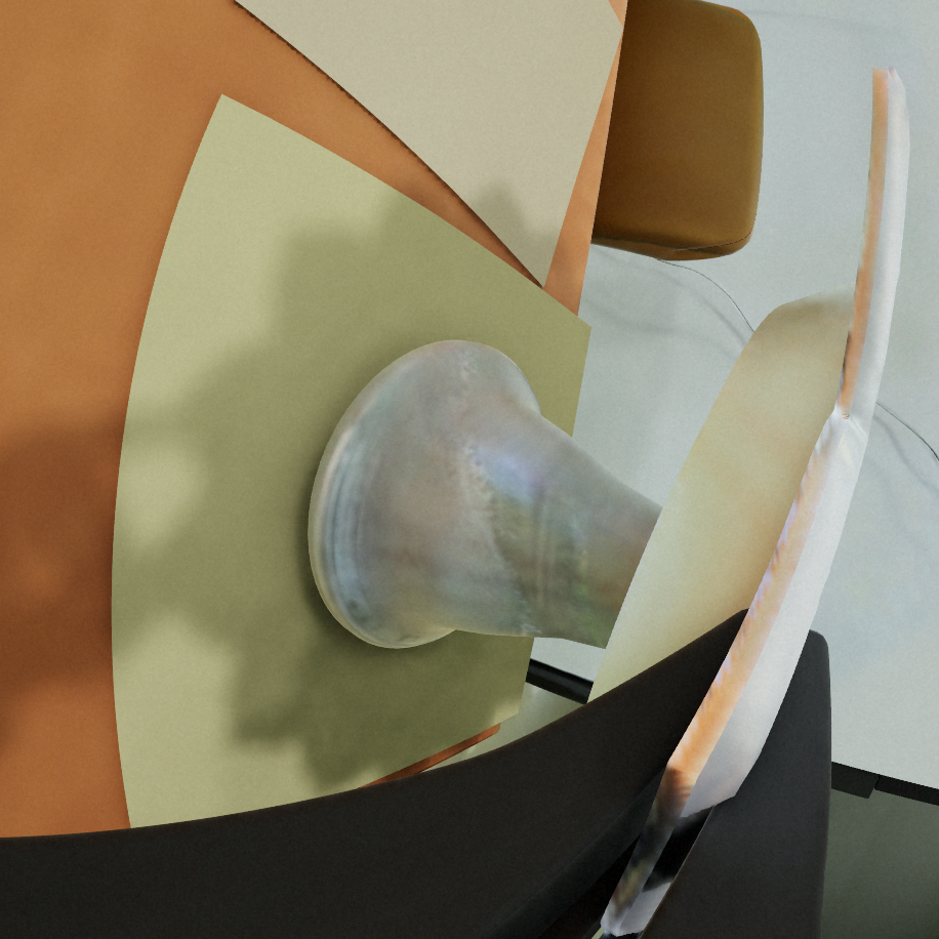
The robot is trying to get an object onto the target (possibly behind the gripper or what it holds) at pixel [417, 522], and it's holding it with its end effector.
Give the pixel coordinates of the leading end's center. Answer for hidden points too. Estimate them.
[440, 499]

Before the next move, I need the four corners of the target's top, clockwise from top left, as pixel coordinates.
[221, 92], [592, 327], [519, 713], [138, 870]

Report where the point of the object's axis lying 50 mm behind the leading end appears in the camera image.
[530, 535]

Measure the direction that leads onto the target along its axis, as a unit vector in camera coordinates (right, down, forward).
[-0.82, -0.20, 0.54]

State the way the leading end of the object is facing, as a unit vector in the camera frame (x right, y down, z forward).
[-0.78, -0.32, 0.54]

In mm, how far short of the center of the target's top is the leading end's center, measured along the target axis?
12.4 mm

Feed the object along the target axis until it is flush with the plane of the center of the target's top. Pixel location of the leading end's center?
[420, 494]

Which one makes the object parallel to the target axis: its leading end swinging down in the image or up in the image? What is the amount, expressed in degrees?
down, 7°

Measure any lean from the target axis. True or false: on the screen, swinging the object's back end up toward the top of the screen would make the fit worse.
False

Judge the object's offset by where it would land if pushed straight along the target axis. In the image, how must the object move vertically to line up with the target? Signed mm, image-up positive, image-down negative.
-13.0 mm

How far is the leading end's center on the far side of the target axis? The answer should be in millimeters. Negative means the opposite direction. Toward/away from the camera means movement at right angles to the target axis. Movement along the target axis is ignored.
-2.8

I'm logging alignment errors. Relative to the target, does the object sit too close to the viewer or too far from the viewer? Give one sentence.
It sits too close to the viewer.
